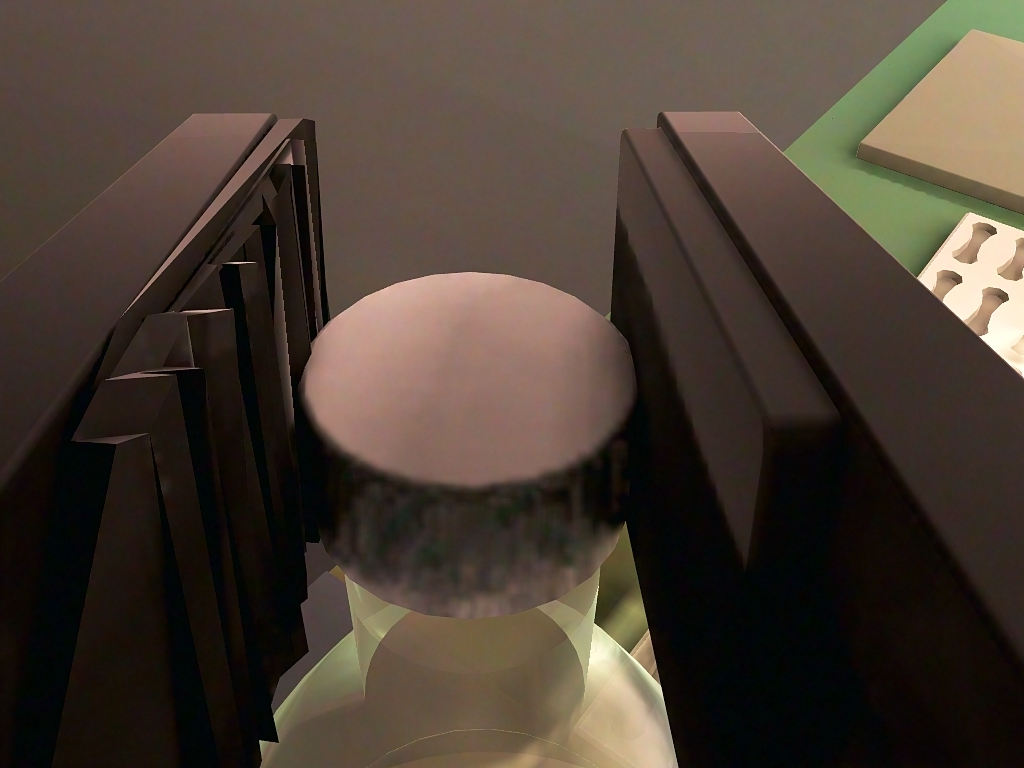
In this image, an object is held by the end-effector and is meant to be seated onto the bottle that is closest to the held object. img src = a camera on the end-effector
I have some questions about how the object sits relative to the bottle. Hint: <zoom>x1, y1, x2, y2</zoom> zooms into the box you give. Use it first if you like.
<zoom>190, 250, 700, 760</zoom>
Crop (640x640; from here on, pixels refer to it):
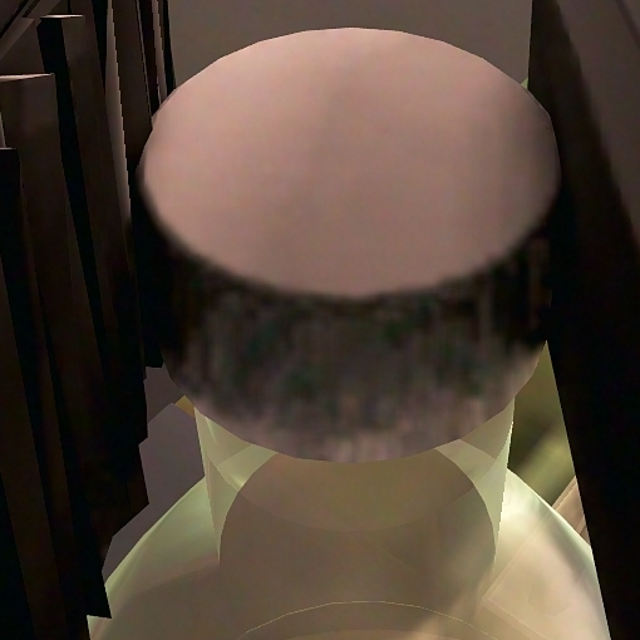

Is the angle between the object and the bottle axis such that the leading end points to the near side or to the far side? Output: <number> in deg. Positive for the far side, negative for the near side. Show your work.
If it were straight, the object would be seen about 40° from end-on
It's seen about 43° from end-on
Its tail end leans 43 - 40 = 3° to the far side, so its leading end points to the near side
Answer: -3

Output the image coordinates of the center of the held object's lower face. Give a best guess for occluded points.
(352, 310)

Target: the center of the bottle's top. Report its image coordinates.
(355, 388)

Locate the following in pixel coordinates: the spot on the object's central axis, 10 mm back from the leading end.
(352, 194)

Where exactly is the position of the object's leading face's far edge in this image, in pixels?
(350, 181)

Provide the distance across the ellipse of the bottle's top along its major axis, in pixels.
321 px

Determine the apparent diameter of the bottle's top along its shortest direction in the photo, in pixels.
260 px

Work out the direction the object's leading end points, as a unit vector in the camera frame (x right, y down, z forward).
[-0.02, 0.76, 0.65]

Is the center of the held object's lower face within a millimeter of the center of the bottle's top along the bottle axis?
no

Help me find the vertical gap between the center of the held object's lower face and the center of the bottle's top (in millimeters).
8.4 mm

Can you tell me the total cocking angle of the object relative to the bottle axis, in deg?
2°
